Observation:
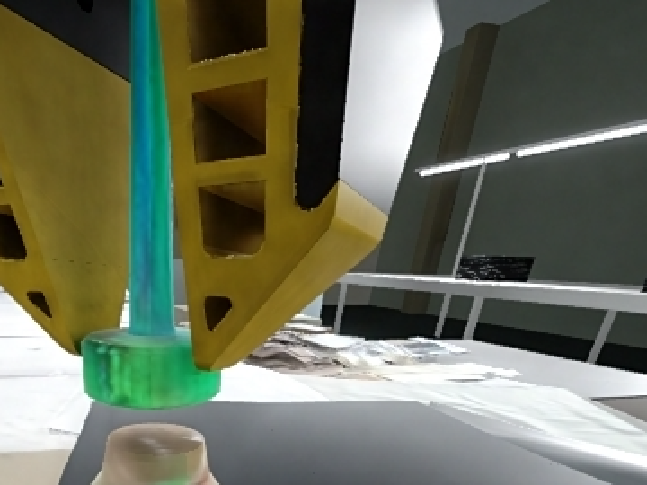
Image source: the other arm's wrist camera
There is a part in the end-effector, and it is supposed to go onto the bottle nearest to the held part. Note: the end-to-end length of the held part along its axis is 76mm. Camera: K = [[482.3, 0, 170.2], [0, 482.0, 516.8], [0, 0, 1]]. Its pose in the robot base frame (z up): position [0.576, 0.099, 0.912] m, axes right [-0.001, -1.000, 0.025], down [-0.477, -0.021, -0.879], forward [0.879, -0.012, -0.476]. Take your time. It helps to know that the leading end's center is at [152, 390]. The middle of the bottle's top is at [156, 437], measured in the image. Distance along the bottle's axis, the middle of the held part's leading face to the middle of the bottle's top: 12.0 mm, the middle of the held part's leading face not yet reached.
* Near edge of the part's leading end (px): [152, 410]
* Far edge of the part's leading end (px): [153, 375]
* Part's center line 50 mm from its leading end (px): [148, 119]
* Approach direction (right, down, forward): [-0.02, 0.88, 0.48]
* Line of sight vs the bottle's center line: 70.9 degrees
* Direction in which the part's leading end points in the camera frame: [0.00, 0.87, 0.49]
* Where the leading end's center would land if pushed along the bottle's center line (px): [152, 439]
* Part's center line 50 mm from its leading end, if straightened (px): [154, 120]
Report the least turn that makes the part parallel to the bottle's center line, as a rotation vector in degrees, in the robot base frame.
[1, 1, 0]
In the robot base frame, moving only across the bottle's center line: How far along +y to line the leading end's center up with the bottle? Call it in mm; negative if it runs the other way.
-1
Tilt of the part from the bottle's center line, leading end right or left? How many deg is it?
Right, 1.3 degrees
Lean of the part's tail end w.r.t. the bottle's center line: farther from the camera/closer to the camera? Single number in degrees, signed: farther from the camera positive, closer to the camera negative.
-0.7
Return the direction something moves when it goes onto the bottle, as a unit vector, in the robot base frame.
[0.00, 0.00, -1.00]
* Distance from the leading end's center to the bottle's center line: 2 mm
